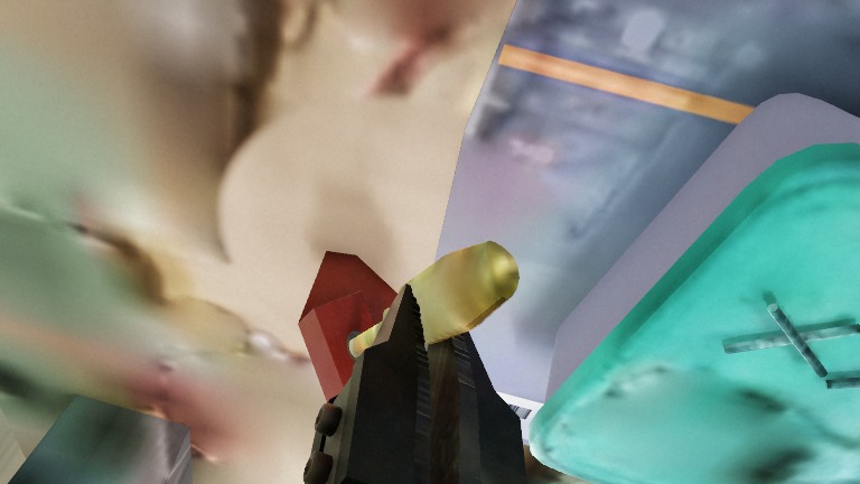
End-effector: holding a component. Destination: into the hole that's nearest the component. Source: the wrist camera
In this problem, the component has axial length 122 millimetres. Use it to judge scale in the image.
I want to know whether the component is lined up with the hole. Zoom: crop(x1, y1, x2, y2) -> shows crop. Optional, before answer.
crop(300, 270, 420, 390)
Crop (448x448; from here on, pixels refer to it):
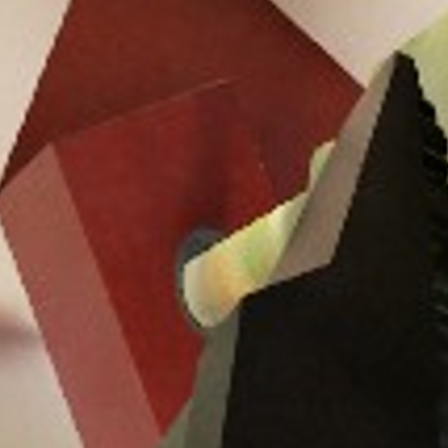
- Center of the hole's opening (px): [218, 286]
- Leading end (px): [201, 293]
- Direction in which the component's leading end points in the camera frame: [-0.34, 0.27, 0.90]
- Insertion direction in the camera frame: [-0.33, 0.25, 0.91]

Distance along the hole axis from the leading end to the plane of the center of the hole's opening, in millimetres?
Can't tell exactly when looking along the axis: probably 0 to 21 mm. A look from the side would settle it.
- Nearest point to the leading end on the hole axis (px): [221, 285]

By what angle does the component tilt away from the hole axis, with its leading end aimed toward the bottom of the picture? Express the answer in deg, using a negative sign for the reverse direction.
+1

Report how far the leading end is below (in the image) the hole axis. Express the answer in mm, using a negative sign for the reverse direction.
+0.9

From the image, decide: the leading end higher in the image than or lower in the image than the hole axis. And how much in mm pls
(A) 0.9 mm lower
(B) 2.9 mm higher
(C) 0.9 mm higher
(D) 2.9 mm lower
A
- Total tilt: 1°
